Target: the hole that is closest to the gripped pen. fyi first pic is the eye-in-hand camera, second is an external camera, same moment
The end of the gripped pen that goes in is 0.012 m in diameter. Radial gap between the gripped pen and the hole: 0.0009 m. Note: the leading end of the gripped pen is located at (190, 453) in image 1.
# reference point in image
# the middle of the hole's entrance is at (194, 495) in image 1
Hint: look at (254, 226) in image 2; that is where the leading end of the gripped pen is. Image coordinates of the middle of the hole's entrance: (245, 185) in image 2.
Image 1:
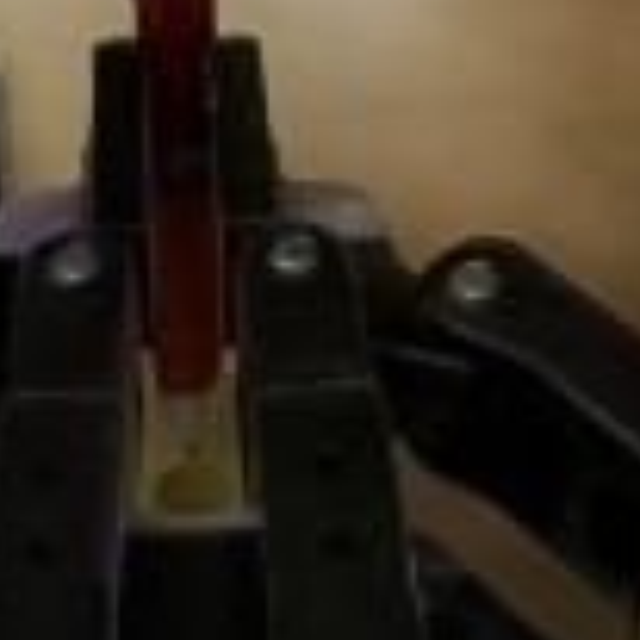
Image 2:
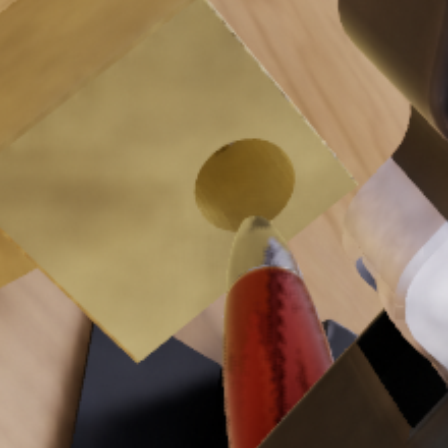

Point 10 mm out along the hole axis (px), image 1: (192, 459)
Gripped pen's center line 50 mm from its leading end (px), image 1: (181, 176)
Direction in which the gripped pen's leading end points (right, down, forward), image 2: [-0.26, -0.53, 0.81]
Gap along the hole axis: 9 mm
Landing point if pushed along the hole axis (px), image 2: (236, 197)
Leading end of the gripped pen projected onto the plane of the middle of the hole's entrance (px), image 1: (192, 485)
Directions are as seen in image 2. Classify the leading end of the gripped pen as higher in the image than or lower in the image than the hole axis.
Lower
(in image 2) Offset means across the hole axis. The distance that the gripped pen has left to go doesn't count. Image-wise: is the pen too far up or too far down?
Too far down
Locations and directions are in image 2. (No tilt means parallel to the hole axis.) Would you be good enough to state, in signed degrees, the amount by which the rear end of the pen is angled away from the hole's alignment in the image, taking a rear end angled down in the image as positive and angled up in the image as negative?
+8°
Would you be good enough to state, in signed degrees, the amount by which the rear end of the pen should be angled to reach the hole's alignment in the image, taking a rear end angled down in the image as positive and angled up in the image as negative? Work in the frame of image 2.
-8°
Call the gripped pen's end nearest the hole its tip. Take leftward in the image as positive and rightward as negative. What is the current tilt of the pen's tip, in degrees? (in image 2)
-11°
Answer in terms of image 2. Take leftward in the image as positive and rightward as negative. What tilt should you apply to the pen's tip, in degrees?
11°
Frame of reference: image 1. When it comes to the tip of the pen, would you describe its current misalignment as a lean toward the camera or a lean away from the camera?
Toward
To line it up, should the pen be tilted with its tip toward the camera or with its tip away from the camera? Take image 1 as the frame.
Tilt it 14° with its tip away from the camera.
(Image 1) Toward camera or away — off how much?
2 mm away from the camera.
